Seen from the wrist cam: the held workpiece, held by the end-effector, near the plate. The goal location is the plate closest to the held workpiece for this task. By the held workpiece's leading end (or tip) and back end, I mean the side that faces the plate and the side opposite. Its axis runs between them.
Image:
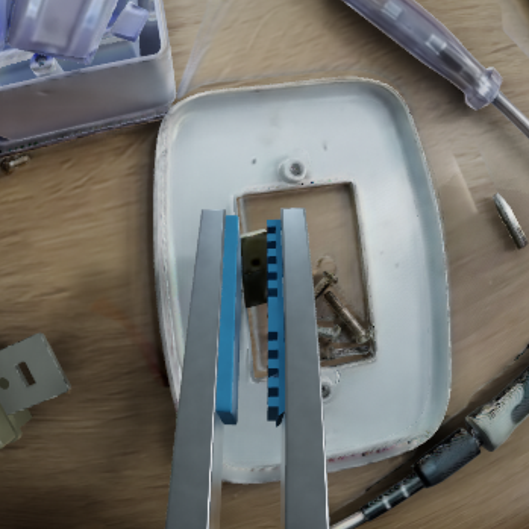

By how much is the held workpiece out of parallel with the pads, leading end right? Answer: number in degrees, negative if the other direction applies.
-5
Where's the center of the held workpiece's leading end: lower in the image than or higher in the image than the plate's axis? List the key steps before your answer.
Leading end at [254, 266], plate at [311, 280]
Gap along the axis ≈ 9.1 mm
Pushed straight in, it lands at [251, 266]
Its miss has a component of 15.4 px up in the image
Scale that way ≈ 3.26 px/mm
Offset = 15.4 / 3.26 = 4.7 mm
=> higher
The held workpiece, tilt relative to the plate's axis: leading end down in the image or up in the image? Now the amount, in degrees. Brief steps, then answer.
Leading end at [254, 266]
10 mm back along its center line: [257, 272]
If it were straight, that would be at [257, 266]
The difference has a component of 6.1 px down in the image
At about 3.8 px/mm, that's 6.1 / 3.8 = 1.6 mm
Its back end leans asin(1.6 / 10) = 9° that way, so its leading end points up in the image
=> up, 9°
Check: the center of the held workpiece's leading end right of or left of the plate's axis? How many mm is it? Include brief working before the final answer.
Leading end at [254, 266], plate at [311, 280]
Gap along the axis ≈ 9.1 mm
Pushed straight in, it lands at [251, 266]
Its miss has a component of 59.4 px left
Scale that way ≈ 3.28 px/mm
Offset = 59.4 / 3.28 = 18.1 mm
=> left, 18.1 mm
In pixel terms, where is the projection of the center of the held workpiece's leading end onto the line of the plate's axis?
[318, 281]
